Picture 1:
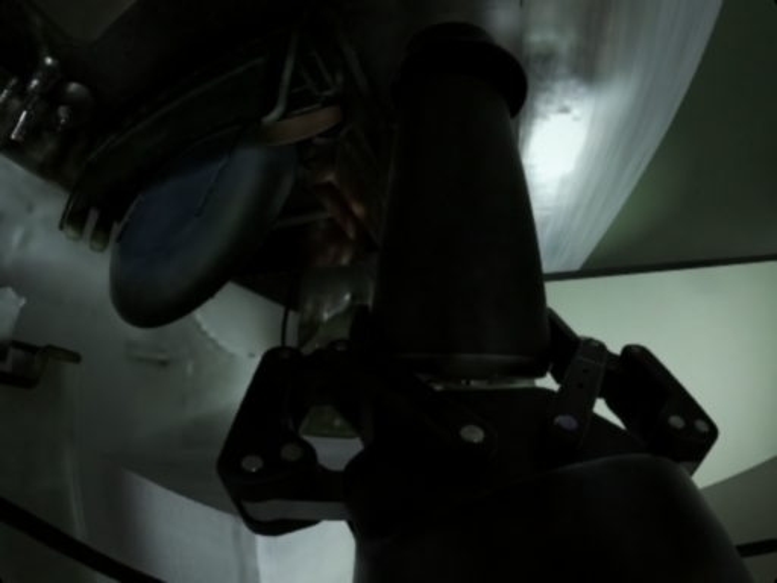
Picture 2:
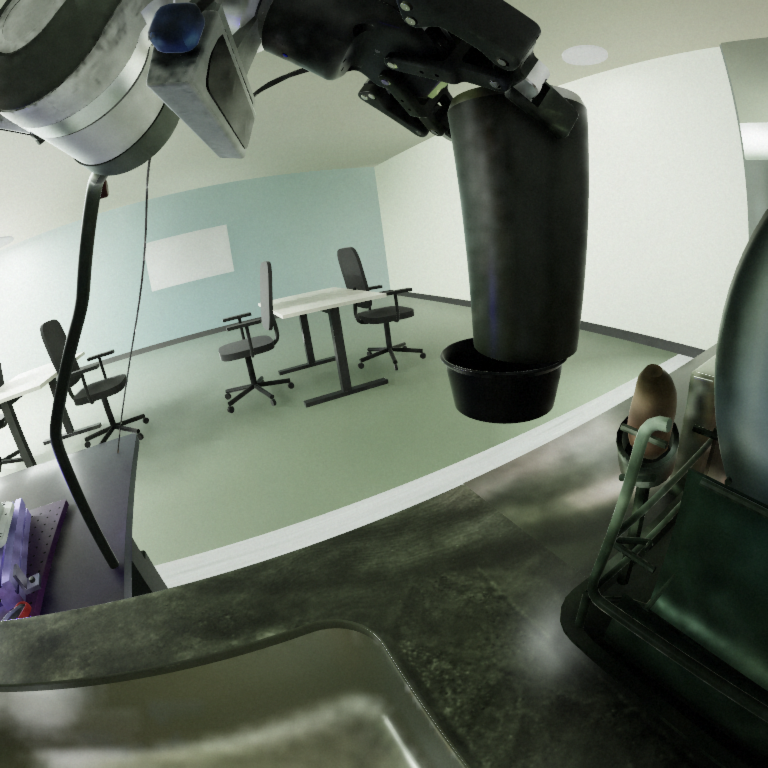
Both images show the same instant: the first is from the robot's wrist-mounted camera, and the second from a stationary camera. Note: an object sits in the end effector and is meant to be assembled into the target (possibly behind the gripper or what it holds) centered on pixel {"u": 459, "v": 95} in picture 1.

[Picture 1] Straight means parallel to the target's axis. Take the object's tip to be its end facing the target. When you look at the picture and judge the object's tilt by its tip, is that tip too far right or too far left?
The tip is too far right.

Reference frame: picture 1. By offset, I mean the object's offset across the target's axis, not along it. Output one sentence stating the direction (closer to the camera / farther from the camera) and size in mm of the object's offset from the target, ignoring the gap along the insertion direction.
The object is 14.1 mm farther from the camera.

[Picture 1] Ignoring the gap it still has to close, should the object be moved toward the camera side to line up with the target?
Yes

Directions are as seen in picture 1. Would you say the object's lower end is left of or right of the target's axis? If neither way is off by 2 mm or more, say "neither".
left

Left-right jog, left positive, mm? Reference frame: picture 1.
-6.7 mm
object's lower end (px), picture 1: (453, 116)
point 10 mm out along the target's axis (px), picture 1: (462, 105)
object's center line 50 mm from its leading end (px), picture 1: (457, 176)
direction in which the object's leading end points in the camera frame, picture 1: [0.06, -0.96, 0.29]
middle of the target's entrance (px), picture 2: (504, 351)
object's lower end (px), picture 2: (525, 344)
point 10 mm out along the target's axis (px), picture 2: (503, 337)
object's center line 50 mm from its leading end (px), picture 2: (525, 270)
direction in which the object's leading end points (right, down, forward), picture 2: [0.11, 0.91, 0.41]
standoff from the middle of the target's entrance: 3.3 mm
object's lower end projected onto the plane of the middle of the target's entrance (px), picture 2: (525, 348)
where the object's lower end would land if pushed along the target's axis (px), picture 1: (452, 112)
